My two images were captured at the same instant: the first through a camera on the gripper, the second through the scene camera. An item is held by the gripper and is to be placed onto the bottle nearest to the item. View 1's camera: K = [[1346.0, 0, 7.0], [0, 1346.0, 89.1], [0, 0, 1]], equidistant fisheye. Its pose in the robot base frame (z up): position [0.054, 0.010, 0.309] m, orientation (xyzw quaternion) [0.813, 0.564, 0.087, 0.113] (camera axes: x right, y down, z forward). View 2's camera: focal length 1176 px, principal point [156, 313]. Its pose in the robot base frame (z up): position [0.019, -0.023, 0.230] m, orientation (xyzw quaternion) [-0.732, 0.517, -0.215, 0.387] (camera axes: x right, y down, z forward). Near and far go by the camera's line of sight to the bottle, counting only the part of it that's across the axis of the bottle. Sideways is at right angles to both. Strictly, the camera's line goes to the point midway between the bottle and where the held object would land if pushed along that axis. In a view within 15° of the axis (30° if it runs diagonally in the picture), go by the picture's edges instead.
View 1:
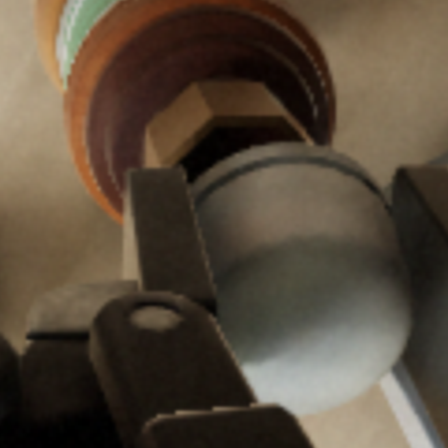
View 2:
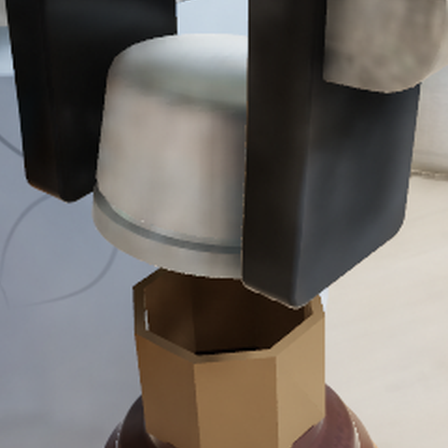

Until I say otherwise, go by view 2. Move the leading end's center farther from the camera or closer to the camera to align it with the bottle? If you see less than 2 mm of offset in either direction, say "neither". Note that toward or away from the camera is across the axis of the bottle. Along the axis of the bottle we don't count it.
closer

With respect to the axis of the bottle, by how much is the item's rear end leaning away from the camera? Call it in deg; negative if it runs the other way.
8

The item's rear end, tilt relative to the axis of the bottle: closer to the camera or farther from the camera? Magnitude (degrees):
8° farther

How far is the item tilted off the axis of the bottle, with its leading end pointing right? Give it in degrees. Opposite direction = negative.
-9
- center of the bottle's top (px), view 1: [242, 197]
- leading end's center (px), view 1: [278, 241]
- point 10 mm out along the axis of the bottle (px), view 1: [256, 225]
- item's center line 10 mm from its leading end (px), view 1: [291, 287]
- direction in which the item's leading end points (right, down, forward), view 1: [0.01, -0.47, 0.88]
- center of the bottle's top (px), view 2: [226, 300]
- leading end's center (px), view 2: [216, 221]
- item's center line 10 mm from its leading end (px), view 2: [224, 143]
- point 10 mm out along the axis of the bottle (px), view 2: [221, 233]
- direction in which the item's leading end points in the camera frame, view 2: [-0.07, 0.87, 0.50]
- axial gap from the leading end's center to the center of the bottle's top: 9.0 mm
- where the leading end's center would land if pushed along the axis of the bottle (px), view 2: [220, 281]
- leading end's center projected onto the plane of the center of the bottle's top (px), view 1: [265, 216]

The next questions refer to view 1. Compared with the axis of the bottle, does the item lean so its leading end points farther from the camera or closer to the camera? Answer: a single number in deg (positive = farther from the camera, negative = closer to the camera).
-10
